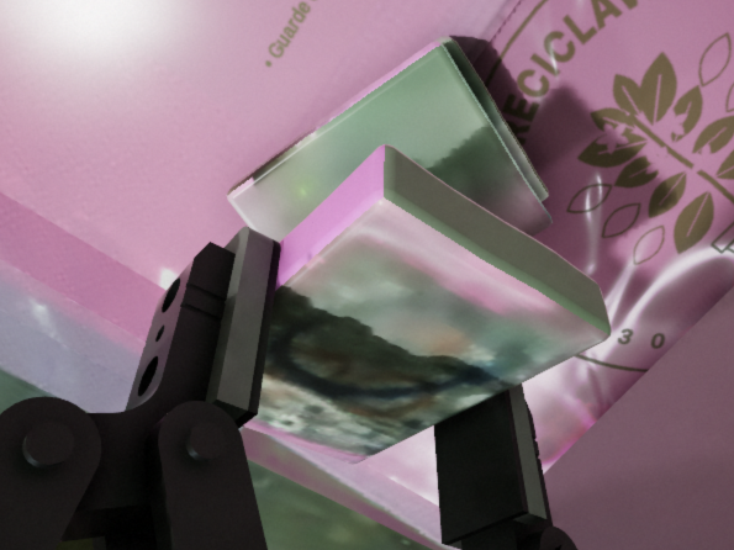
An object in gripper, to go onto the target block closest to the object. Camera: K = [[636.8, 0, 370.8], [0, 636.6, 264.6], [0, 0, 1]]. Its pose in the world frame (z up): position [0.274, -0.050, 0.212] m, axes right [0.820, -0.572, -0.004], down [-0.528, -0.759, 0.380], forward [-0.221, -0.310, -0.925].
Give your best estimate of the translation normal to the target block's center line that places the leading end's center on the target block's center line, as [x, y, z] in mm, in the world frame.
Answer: [9.9, 3.8, 0.0]

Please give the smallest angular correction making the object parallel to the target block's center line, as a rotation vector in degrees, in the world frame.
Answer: [-21, 18, 0]

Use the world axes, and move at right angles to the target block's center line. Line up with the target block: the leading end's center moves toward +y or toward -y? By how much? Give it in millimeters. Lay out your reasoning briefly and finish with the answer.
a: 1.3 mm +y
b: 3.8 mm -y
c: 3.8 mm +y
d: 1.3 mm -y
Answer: Move to the right ≈ 6.1 mm, along [0.83, -0.55, 0.00]
Move away from the viewer ≈ -8.6 mm, along [-0.55, -0.83, 0.00]
y: 6.1 × -0.55 + -8.6 × -0.83 = 3.8 mm
Answer: c

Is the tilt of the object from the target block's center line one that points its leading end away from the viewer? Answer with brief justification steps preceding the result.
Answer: Leading end at [366, 315]
10 mm back along its center line: [364, 354]
If it were straight, that would be at [366, 337]
The difference has a component of 19.9 px away from the viewer
At about 4.31 px/mm, that's 19.9 / 4.31 = 4.6 mm
Its back end leans asin(4.6 / 10) = 27° that way, so its leading end points toward the viewer
Answer: no

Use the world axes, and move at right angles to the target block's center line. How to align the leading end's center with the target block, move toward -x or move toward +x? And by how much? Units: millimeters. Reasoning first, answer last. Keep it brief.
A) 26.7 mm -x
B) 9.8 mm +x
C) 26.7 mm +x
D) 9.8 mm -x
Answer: Move to the right ≈ 6.1 mm, along [0.83, -0.55, 0.00]
Move away from the viewer ≈ -8.6 mm, along [-0.55, -0.83, 0.00]
x: 6.1 × 0.83 + -8.6 × -0.55 = 9.8 mm
Answer: B

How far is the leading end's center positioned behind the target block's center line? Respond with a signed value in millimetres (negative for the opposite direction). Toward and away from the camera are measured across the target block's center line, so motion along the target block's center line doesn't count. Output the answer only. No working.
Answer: +8.6

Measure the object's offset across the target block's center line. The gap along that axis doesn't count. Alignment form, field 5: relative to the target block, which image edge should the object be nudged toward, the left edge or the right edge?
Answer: Right edge

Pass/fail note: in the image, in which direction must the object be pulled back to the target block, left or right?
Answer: Right

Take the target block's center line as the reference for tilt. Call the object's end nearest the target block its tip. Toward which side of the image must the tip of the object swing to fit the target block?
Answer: Left

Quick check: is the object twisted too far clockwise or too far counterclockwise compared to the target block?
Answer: counterclockwise

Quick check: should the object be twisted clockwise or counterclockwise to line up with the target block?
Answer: clockwise
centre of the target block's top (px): [389, 210]
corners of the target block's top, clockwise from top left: [221, 196], [439, 39], [555, 225], [348, 352]
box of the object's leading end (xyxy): [168, 134, 604, 418]
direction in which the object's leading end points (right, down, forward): [0.04, -0.76, 0.64]
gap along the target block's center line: 46.9 mm
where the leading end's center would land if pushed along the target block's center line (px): [368, 240]
